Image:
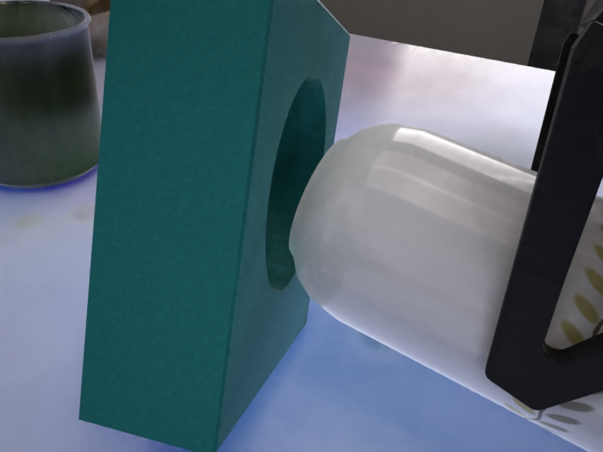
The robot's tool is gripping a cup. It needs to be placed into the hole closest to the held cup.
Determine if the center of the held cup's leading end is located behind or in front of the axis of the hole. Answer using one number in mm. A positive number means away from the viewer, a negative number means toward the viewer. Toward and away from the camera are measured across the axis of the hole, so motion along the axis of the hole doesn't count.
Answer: 6
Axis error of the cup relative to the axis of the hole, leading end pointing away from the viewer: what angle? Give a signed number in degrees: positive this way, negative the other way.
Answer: 4
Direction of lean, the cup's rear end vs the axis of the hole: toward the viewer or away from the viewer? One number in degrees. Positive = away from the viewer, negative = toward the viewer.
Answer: -4
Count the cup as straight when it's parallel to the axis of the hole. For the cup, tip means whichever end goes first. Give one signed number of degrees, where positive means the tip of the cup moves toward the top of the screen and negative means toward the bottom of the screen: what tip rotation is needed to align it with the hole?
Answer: -14
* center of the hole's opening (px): [299, 185]
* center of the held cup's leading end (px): [319, 197]
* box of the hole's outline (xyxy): [265, 75, 325, 291]
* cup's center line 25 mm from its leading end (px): [394, 231]
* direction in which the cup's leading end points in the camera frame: [-0.88, -0.42, 0.25]
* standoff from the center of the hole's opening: 5 mm
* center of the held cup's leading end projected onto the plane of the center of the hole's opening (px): [302, 194]
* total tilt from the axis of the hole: 15°
